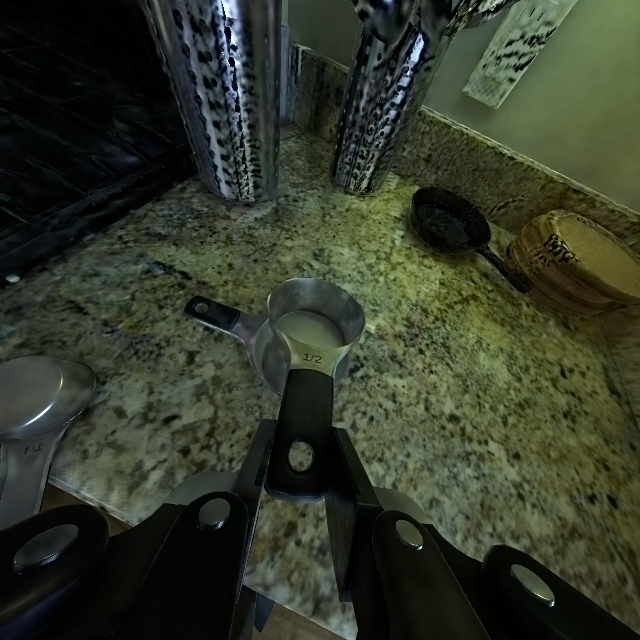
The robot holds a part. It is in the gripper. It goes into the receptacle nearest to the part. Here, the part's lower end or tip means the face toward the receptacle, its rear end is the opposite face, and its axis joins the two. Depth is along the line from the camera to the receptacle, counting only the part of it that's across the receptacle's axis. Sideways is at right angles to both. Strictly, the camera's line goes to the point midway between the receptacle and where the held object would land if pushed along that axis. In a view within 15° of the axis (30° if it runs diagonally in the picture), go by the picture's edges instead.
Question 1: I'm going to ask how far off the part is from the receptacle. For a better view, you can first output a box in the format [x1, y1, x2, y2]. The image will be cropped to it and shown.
[170, 220, 380, 430]
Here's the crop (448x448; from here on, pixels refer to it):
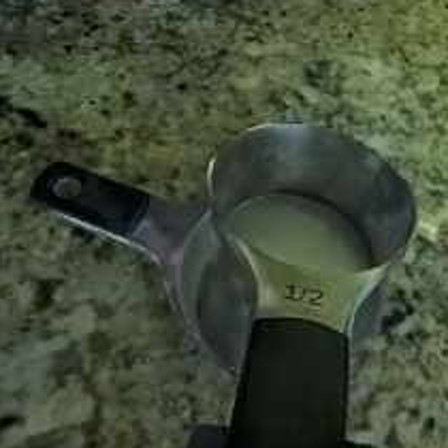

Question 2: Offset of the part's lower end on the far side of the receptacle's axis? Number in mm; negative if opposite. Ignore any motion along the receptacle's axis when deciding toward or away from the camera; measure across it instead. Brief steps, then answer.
Lower end at (296, 249), receptacle at (286, 273)
Gap along the axis ≈ 12.2 mm
Pushed straight in, it lands at (292, 259)
Its miss has a component of 14.7 px away from the camera
Scale that way ≈ 2.3 px/mm
Offset = 14.7 / 2.3 = 6.4 mm
Answer: 6.4

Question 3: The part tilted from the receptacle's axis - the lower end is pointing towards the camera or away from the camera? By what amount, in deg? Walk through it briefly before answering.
Lower end at (296, 249)
30 mm back along its center line: (314, 196)
If it were straight, that would be at (310, 219)
The difference has a component of 24.5 px away from the camera
At about 2.65 px/mm, that's 24.5 / 2.65 = 9.2 mm
Its rear end leans asin(9.2 / 30) = 18° that way, so its lower end points towards the camera
Answer: 18 degrees towards

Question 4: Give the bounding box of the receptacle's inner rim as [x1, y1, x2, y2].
[179, 184, 383, 382]

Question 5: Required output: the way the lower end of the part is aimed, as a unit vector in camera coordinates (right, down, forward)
[-0.25, 0.67, 0.70]

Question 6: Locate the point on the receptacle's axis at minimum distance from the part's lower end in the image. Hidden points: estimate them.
(290, 264)
